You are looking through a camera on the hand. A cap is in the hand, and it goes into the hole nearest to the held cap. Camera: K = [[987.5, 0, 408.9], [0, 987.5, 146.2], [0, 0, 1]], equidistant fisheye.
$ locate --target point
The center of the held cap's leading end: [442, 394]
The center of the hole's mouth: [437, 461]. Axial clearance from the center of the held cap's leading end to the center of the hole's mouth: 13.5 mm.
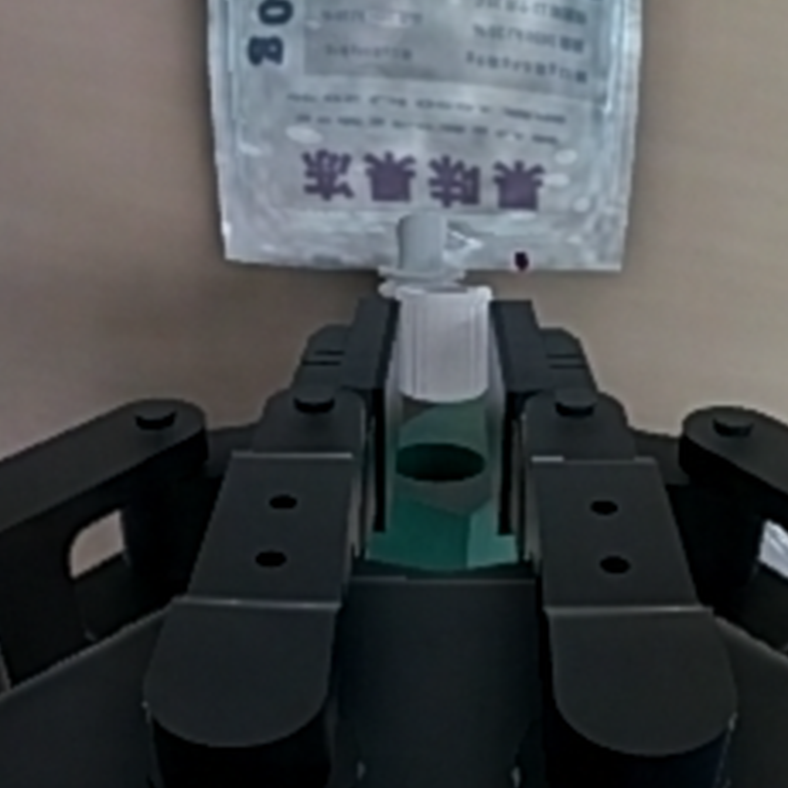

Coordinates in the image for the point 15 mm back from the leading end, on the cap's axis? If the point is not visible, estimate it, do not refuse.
[443, 301]
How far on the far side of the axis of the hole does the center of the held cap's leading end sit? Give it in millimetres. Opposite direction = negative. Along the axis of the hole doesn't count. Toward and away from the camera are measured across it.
-4
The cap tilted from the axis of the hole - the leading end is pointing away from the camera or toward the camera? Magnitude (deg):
Toward, 10 degrees
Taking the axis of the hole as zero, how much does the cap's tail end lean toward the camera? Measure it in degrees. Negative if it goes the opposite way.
-10
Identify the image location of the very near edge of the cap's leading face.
[441, 403]
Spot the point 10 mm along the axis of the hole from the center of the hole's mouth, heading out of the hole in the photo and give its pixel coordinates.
[439, 406]
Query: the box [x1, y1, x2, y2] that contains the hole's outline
[388, 442, 486, 483]
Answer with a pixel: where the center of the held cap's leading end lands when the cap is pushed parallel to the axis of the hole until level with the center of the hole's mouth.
[439, 470]
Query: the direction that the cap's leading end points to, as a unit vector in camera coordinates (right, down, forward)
[-0.01, 1.00, -0.06]
